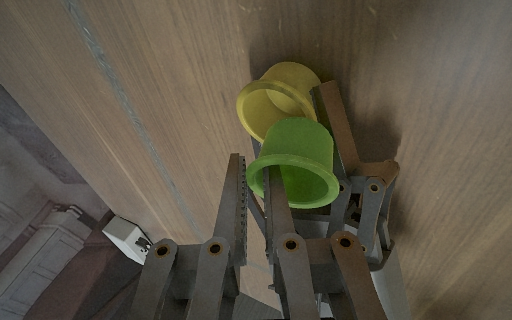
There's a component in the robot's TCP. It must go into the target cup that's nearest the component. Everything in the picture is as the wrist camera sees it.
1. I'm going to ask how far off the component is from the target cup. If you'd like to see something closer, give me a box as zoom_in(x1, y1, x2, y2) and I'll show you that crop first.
zoom_in(170, 10, 400, 240)
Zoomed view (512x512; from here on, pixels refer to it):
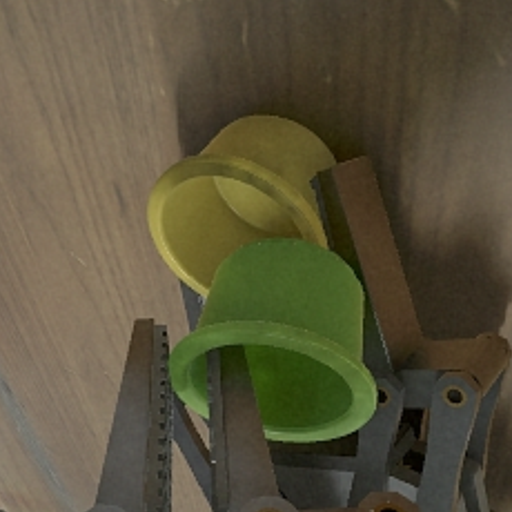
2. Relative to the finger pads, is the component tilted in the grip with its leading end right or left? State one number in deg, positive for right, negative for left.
14
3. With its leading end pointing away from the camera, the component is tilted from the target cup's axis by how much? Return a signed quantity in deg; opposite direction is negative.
-1
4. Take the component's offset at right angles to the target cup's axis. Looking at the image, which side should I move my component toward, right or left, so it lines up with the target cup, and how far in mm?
Left, 19 mm
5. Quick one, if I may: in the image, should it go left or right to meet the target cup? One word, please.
left
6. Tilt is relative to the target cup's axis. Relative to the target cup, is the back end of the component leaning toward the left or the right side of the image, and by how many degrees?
Toward the right side, 14 degrees
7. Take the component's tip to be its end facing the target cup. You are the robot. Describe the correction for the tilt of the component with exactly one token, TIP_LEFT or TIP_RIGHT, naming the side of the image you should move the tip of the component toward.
TIP_RIGHT
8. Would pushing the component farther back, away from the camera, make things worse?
No
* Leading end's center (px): (288, 284)
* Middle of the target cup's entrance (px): (231, 245)
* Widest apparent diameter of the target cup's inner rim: 161 px
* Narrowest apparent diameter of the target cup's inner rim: 109 px
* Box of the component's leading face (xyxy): [222, 236, 358, 324]
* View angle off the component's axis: 51 deg
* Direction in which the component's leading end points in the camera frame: [0.23, -0.81, 0.54]
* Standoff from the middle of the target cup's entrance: 7 mm
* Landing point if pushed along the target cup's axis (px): (298, 267)
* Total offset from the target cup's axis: 20 mm
